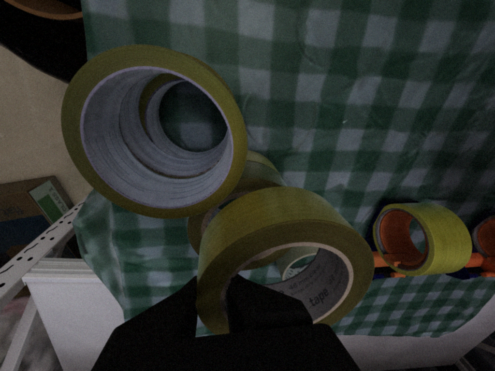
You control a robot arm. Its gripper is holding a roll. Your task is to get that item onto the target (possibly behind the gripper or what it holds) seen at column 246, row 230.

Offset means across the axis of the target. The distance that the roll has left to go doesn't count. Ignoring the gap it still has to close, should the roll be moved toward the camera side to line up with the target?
No
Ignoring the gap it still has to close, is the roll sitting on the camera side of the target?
Yes
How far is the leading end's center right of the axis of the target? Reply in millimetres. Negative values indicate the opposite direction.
18.0
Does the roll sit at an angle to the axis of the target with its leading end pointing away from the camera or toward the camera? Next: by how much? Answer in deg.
1° away
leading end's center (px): (272, 249)
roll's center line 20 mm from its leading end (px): (279, 269)
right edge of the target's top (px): (302, 216)
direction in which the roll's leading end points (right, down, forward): [-0.14, -0.44, 0.89]
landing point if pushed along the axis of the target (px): (264, 224)
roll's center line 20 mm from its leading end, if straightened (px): (279, 270)
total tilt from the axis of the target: 1°
